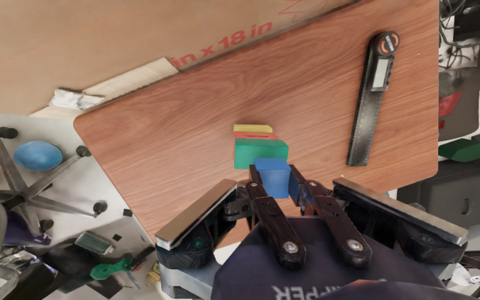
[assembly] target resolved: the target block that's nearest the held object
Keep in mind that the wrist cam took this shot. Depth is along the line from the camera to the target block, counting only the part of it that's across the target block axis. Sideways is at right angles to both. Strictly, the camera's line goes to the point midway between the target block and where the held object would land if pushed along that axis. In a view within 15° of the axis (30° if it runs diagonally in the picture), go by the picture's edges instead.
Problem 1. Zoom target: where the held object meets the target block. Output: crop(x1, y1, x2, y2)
crop(200, 80, 320, 200)
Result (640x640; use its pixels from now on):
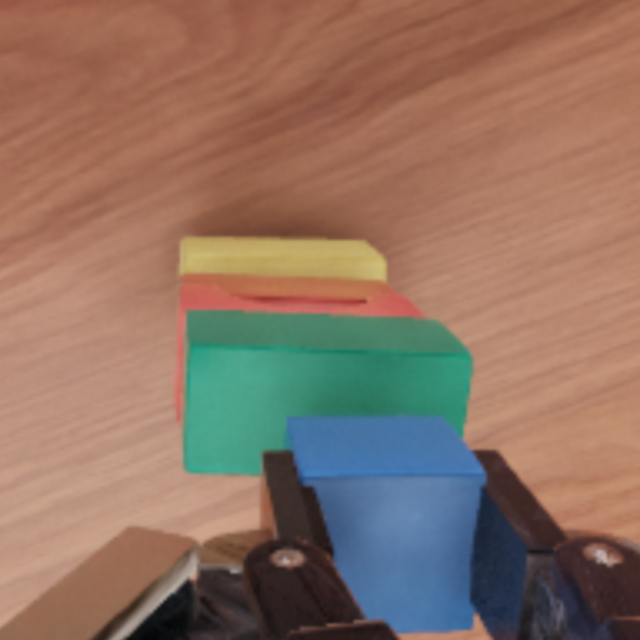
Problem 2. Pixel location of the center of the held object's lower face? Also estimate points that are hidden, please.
[360, 485]
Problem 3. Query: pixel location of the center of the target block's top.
[327, 415]
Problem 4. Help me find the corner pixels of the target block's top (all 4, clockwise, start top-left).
[187, 343], [477, 353], [458, 481], [182, 475]
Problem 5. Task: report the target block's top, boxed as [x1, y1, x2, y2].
[182, 343, 477, 481]
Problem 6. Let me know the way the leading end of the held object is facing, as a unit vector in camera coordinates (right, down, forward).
[-0.03, -0.29, 0.96]
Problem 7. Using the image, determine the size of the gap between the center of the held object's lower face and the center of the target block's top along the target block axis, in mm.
19.0 mm
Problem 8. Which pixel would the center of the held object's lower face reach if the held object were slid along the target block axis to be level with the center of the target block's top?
[342, 447]
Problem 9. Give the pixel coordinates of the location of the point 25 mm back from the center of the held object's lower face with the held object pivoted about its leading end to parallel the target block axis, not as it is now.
[391, 550]
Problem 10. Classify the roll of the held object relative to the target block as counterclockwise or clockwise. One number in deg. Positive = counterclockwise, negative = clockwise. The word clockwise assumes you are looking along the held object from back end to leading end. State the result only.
3
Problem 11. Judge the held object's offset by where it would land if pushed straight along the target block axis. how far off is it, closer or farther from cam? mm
farther, 8.0 mm
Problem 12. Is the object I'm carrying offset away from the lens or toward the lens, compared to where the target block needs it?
It's offset away from the lens.
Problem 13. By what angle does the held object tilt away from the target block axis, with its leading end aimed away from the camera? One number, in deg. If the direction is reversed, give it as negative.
2
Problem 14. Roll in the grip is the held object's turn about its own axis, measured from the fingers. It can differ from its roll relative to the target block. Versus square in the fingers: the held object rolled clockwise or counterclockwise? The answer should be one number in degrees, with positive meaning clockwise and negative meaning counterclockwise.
0
